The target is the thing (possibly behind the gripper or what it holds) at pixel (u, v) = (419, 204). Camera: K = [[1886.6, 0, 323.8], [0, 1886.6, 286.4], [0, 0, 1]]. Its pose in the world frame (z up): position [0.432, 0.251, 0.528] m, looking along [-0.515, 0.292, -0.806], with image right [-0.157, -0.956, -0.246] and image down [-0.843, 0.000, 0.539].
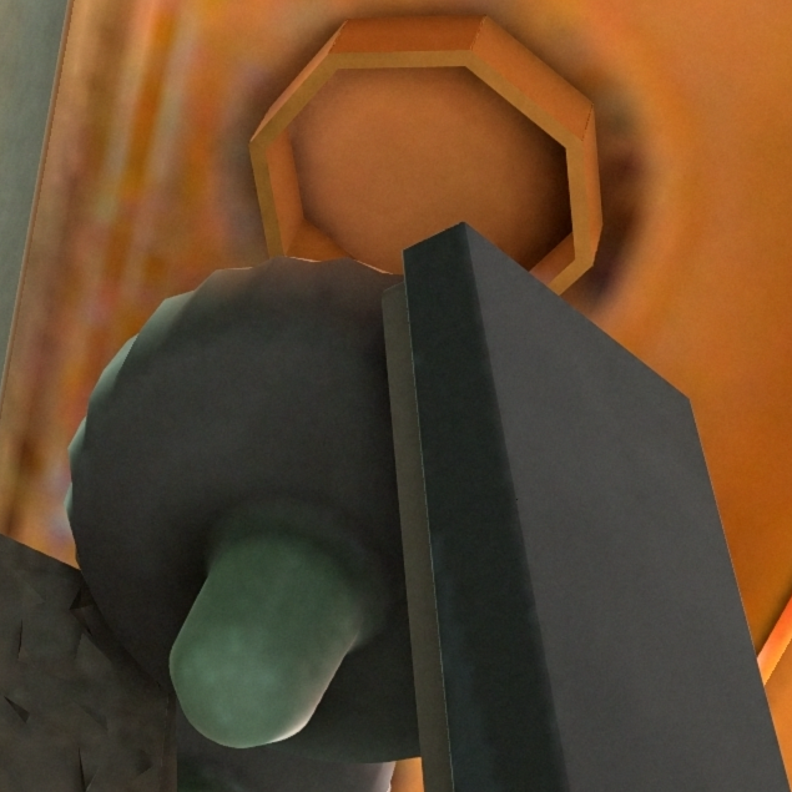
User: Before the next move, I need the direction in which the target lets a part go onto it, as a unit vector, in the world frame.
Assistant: [0.00, 0.00, -1.00]
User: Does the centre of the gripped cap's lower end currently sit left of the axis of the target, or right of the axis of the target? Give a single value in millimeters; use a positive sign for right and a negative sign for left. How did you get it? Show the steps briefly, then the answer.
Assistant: Leading end at (347, 481), target at (419, 204)
Gap along the axis ≈ 35.2 mm
Pushed straight on, it lands at (446, 221)
Its miss has a component of 31.5 px right
Scale that way ≈ 11.91 px/mm
Offset = 31.5 / 11.91 = 2.6 mm
Answer: 2.6
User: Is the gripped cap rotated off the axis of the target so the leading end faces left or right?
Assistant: right
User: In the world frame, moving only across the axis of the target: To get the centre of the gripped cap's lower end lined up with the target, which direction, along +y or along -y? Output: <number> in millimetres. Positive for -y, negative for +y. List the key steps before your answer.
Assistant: Move right ≈ -2.6 mm, along [-0.43, -0.90, 0.00]
Move farther from the camera ≈ -0.6 mm, along [-0.90, 0.43, 0.00]
y: -2.6 × -0.9 + -0.6 × 0.43 = 2.1 mm
Answer: -2.1
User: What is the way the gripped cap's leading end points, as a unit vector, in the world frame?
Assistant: [-0.10, -0.04, -0.99]
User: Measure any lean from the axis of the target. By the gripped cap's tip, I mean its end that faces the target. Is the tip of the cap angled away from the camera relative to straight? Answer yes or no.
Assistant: yes
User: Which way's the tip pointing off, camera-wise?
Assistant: Away from the camera.
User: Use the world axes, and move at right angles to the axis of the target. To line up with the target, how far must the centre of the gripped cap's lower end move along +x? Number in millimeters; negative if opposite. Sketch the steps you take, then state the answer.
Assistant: Move right ≈ -2.6 mm, along [-0.43, -0.90, 0.00]
Move farther from the camera ≈ -0.6 mm, along [-0.90, 0.43, 0.00]
x: -2.6 × -0.43 + -0.6 × -0.9 = 1.7 mm
Answer: 1.7
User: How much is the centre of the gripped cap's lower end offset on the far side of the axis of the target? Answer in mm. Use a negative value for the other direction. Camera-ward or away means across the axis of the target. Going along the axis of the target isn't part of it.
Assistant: 0.6
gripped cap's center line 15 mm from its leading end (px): (278, 610)
